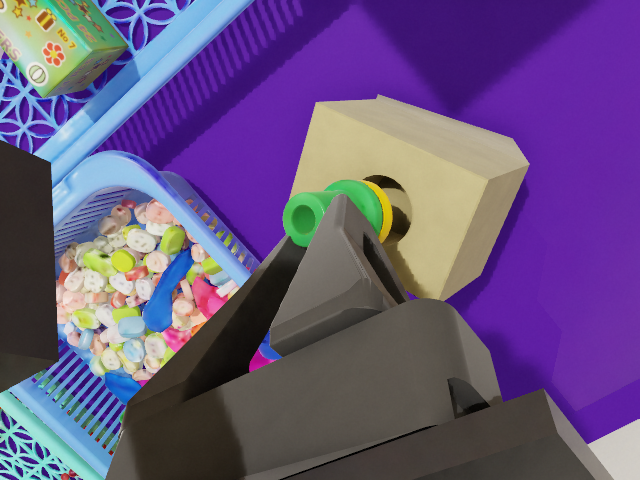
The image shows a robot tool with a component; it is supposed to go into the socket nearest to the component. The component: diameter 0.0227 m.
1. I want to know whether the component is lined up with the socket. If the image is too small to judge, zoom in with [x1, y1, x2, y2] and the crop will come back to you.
[280, 100, 480, 300]
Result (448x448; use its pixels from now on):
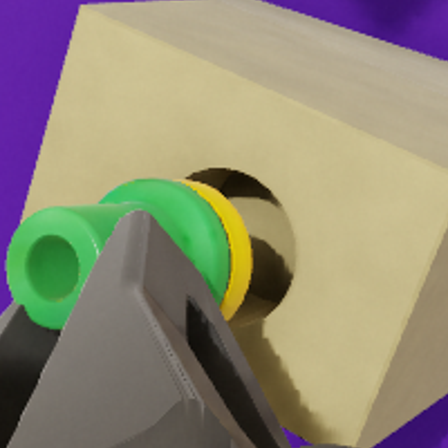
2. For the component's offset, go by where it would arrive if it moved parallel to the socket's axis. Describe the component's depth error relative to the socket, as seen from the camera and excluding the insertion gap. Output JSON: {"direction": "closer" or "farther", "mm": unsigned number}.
{"direction": "closer", "mm": 3}
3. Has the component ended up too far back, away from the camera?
No
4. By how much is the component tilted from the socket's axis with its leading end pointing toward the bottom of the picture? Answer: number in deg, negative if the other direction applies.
+8
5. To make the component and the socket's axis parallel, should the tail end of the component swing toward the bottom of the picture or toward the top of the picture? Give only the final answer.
down
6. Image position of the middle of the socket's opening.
(222, 248)
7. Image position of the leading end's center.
(183, 259)
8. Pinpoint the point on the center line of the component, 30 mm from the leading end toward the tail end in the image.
(58, 268)
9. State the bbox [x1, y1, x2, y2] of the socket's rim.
[153, 167, 296, 327]
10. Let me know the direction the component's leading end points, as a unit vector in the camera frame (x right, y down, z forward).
[0.58, -0.07, 0.81]
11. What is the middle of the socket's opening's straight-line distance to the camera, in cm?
21.1 cm
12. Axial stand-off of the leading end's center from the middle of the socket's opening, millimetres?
16 mm
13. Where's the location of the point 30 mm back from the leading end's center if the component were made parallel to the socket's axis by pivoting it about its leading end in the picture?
(61, 301)
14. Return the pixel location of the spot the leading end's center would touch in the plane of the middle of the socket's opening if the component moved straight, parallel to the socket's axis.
(236, 241)
